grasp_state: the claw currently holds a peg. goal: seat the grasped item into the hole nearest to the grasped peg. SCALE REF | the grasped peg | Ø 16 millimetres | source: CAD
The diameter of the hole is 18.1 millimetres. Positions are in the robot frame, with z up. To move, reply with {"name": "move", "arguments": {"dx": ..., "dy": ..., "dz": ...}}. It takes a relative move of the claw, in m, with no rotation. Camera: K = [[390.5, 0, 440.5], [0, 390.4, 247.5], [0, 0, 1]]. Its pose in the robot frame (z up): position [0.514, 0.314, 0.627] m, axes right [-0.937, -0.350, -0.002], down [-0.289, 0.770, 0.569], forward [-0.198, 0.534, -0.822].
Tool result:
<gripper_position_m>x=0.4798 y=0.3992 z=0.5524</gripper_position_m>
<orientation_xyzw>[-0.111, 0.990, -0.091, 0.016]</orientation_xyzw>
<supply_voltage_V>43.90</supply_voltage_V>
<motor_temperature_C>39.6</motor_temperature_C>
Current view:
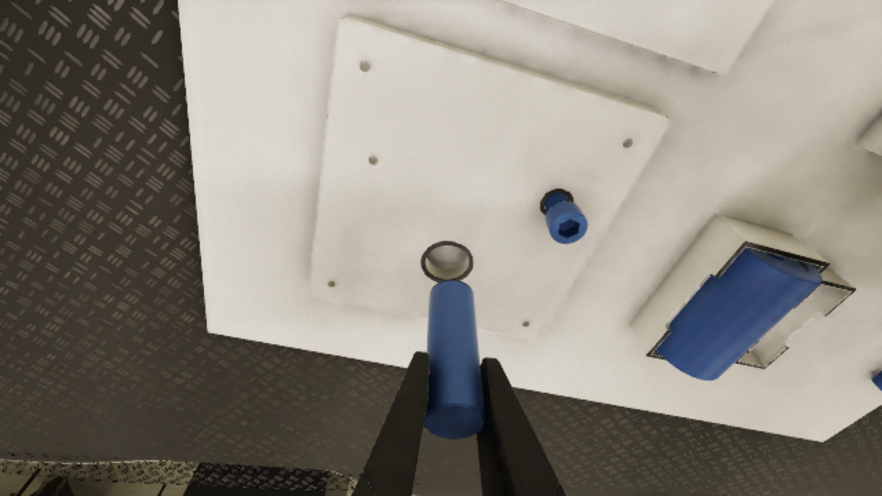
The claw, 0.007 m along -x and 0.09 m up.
{"name": "move", "arguments": {"dx": -0.0070, "dy": 0.0000, "dz": 0.0900}}
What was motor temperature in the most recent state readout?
39.6 C
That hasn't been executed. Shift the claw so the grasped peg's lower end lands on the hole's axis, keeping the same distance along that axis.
{"name": "move", "arguments": {"dx": -0.0002, "dy": 0.0040, "dz": 0.0000}}
